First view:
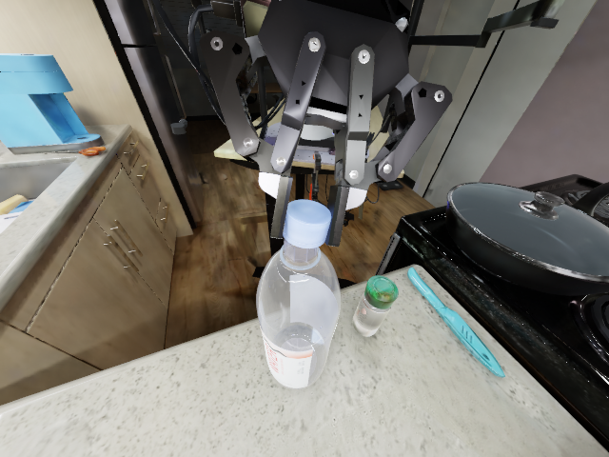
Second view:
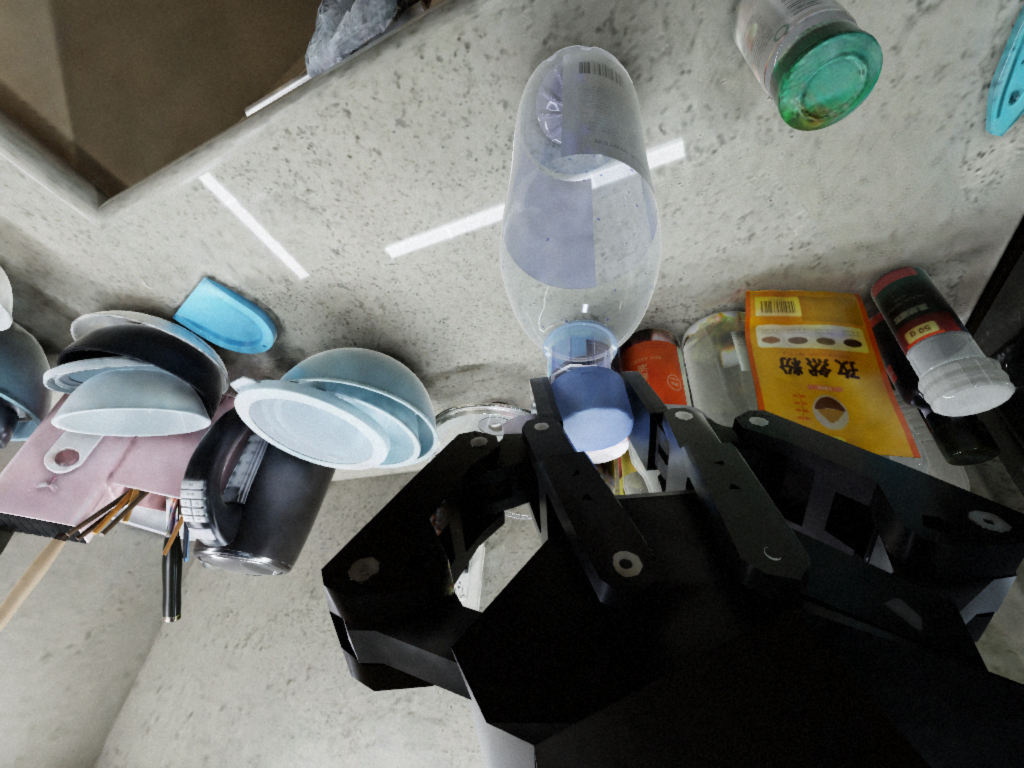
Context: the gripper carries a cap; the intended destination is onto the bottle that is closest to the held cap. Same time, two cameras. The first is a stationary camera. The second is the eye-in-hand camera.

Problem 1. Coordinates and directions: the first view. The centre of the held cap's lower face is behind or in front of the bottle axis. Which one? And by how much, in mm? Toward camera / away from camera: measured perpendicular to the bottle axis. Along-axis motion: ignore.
1.1 mm in front

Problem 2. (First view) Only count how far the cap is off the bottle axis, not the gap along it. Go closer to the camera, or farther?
Farther.

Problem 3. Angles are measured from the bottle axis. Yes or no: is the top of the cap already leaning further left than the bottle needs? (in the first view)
no

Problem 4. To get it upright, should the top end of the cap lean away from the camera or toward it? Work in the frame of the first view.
toward
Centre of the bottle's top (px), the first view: (300, 236)
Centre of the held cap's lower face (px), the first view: (304, 233)
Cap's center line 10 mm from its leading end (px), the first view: (306, 221)
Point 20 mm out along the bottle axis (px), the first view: (301, 213)
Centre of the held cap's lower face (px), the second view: (585, 392)
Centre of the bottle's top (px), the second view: (580, 382)
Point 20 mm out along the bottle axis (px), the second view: (581, 426)
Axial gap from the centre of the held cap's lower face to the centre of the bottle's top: 3.6 mm
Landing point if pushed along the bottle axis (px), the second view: (585, 384)
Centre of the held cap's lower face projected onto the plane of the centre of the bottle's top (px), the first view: (303, 237)

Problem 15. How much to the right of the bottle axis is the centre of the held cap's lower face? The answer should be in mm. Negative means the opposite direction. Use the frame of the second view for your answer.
1.9
